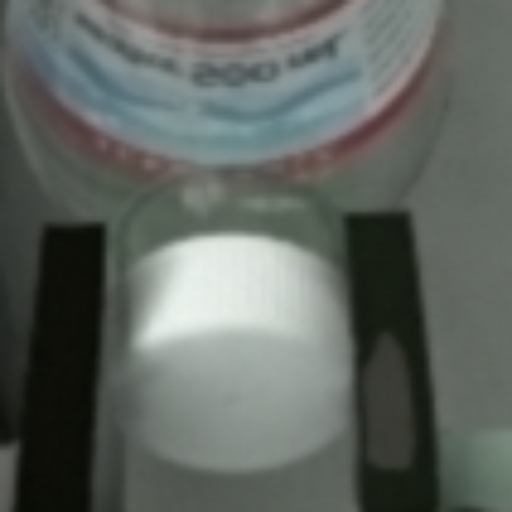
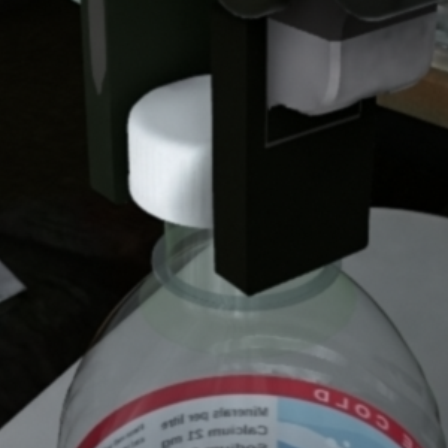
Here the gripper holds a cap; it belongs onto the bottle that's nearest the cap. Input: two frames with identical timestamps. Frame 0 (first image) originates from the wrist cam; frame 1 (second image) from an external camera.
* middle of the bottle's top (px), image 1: (230, 257)
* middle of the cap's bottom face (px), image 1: (232, 322)
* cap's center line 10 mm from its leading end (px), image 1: (233, 395)
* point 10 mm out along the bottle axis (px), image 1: (231, 322)
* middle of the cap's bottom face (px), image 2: (224, 181)
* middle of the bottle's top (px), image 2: (246, 252)
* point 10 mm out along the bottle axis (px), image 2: (245, 192)
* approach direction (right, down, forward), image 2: [0.08, 0.87, 0.49]
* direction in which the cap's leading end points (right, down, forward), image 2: [0.07, 0.86, 0.50]
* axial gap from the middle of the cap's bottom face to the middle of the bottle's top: 12.9 mm
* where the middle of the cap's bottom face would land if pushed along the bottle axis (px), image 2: (226, 258)
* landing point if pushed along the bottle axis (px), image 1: (231, 237)

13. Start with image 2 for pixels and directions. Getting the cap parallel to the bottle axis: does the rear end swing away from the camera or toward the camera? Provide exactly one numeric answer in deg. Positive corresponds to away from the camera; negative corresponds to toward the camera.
1

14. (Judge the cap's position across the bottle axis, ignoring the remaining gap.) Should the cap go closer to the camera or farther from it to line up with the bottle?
Farther

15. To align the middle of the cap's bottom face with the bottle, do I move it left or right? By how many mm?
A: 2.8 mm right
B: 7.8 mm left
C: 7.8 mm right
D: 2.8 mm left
A

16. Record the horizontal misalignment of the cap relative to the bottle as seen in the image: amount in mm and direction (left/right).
2.8 mm left

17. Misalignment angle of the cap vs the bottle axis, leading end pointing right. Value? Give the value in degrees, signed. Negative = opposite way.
0
